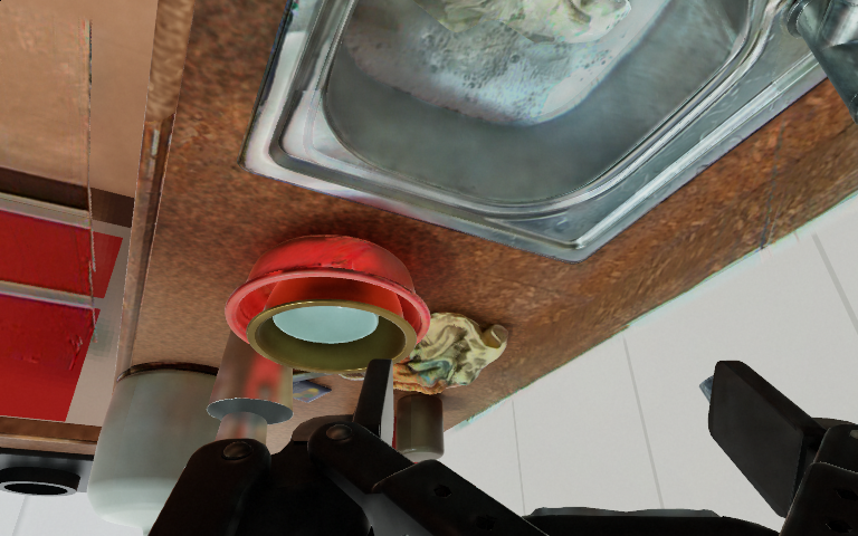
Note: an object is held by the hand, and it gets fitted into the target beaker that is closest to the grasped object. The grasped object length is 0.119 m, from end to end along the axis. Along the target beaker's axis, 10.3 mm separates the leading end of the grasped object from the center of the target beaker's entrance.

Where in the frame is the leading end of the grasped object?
(245, 420)
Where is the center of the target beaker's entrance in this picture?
(250, 412)
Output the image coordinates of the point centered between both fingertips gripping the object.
(252, 502)
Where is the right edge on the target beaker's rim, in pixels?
(292, 415)
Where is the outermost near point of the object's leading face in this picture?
(246, 411)
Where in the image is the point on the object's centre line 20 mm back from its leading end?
(242, 434)
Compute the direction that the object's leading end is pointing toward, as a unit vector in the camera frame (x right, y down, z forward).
[-0.01, -0.77, 0.64]
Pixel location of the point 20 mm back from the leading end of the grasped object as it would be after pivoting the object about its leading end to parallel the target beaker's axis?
(243, 435)
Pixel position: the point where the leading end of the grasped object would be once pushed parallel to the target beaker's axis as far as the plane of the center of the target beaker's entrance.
(246, 412)
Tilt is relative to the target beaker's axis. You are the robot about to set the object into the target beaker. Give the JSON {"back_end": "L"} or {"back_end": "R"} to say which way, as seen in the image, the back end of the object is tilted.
{"back_end": "L"}
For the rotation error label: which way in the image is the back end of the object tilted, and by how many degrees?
Left, 3°
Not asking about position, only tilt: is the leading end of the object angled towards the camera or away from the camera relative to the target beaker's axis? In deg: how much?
Away, 7°
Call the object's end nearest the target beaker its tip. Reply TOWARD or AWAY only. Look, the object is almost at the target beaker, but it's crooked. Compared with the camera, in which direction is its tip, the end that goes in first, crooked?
AWAY
